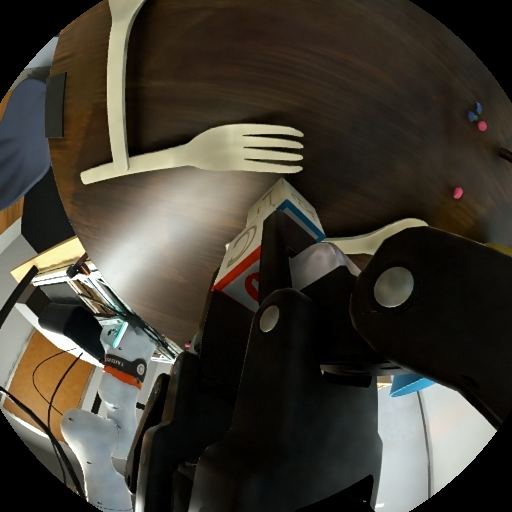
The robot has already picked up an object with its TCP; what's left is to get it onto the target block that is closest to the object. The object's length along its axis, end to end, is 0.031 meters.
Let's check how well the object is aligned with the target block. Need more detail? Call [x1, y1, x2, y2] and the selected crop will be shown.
[170, 150, 370, 350]
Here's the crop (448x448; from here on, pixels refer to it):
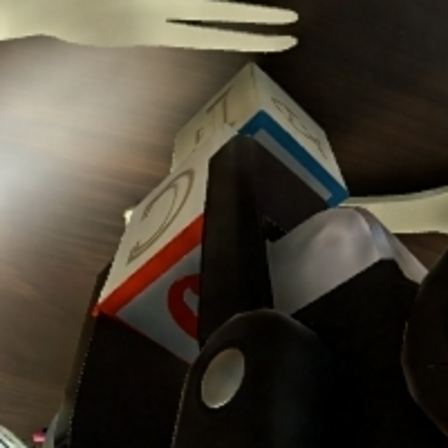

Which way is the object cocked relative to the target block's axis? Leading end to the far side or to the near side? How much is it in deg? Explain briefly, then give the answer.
If it were straight, the object would be seen about 37° from end-on
It's seen about 34° from end-on
Its back end leans 37 - 34 = 3° to the near side, so its leading end points to the far side
Final answer: 3 degrees to the far side

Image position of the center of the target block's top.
(259,198)

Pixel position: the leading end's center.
(229,213)

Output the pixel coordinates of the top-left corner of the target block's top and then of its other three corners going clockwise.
(163,201), (262,109), (354,196), (255,268)

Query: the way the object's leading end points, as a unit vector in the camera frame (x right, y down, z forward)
[0.13, -0.59, 0.80]

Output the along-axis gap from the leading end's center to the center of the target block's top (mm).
3.4

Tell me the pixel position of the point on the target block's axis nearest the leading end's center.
(260,208)

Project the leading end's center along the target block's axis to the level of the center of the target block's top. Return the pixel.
(229,203)
